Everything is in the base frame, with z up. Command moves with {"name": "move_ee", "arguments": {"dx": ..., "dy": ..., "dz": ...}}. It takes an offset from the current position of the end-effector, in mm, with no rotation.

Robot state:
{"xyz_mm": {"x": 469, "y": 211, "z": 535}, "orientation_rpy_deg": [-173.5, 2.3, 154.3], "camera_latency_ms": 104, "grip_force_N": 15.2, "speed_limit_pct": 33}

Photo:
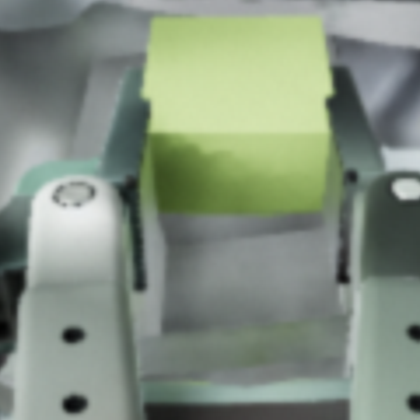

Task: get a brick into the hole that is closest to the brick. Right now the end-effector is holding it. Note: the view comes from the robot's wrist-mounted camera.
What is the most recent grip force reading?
15.2 N
